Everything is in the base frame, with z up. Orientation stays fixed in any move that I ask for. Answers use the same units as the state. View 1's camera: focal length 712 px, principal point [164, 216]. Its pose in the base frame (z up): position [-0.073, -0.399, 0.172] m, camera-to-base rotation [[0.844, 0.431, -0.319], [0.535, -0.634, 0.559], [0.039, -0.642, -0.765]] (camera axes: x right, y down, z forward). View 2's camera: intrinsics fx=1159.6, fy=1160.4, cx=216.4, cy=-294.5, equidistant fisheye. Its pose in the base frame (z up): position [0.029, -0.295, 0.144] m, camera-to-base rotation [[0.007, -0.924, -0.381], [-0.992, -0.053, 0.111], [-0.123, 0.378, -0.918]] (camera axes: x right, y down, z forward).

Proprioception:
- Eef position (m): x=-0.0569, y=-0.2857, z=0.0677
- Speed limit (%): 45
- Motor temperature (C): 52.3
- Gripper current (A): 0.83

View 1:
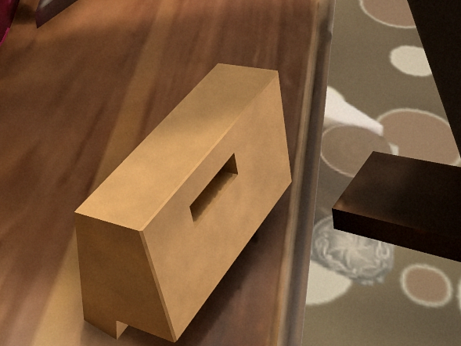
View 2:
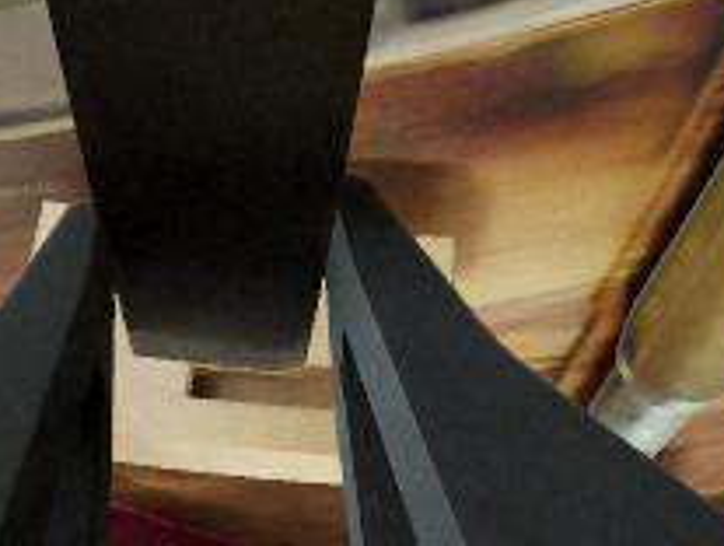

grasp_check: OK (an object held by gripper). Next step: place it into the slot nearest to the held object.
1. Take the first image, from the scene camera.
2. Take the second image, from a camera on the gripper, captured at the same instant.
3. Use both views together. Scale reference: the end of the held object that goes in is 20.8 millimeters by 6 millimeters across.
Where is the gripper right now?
x=-0.0569, y=-0.2857, z=0.0677
